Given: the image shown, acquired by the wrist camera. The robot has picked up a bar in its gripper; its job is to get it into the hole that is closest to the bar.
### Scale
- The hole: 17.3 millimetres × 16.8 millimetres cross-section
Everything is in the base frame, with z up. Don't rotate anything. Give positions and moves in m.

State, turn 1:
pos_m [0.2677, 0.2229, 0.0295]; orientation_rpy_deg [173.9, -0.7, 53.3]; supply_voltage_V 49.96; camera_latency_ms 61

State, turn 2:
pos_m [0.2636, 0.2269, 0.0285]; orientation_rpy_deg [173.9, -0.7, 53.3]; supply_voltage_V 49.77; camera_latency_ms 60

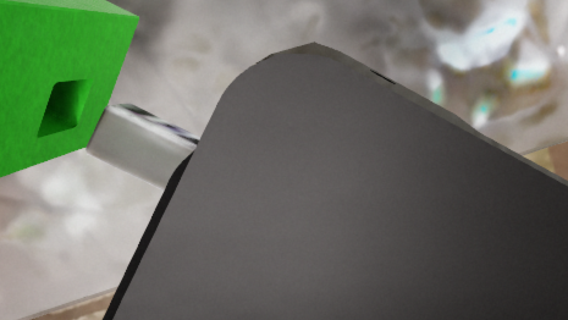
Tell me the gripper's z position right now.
0.0285 m

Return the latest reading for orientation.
[173.9, -0.7, 53.3]

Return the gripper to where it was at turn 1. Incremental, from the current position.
[0.0041, -0.0040, 0.0010]

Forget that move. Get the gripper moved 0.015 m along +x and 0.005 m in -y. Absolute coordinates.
[0.2786, 0.2219, 0.0285]
